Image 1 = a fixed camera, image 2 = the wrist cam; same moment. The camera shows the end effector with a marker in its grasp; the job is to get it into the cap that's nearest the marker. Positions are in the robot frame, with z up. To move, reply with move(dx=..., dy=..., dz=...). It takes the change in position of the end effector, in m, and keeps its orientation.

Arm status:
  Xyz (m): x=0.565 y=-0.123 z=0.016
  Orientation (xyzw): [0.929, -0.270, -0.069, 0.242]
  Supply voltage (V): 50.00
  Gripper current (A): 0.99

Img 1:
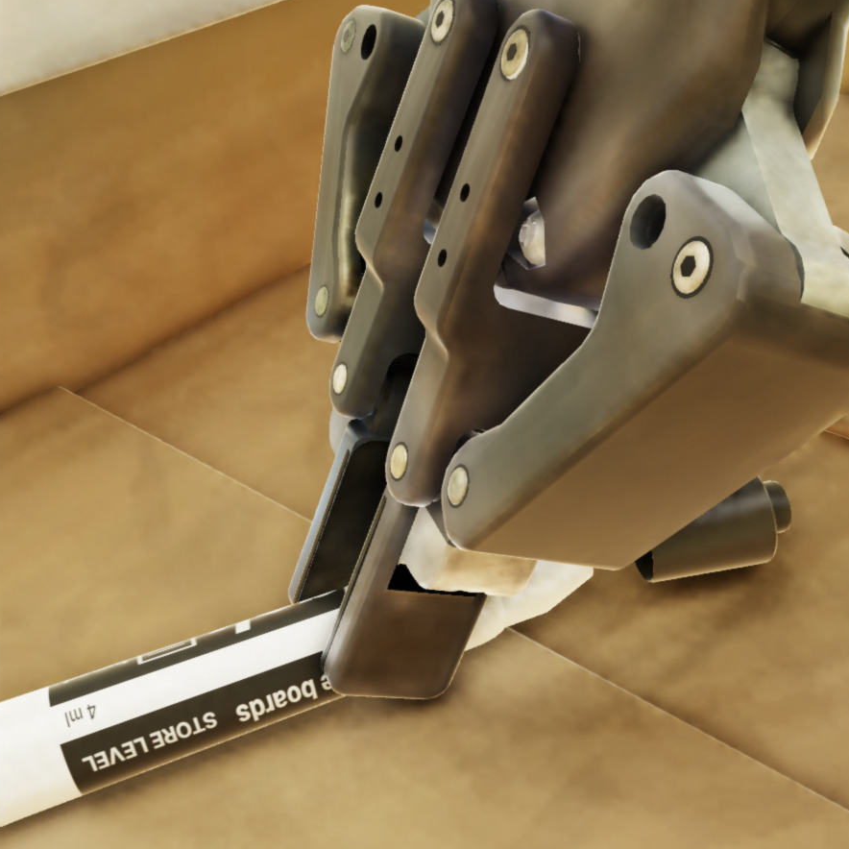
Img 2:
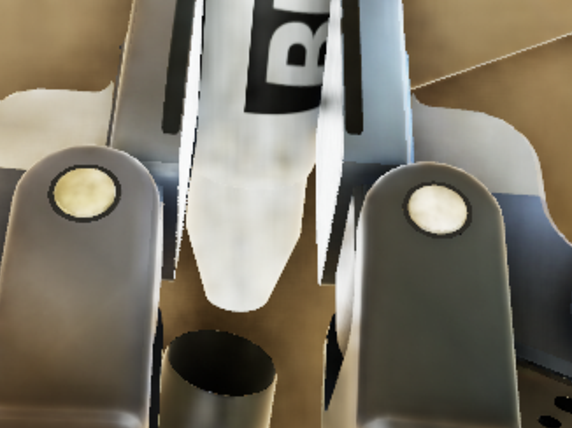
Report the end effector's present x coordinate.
0.565
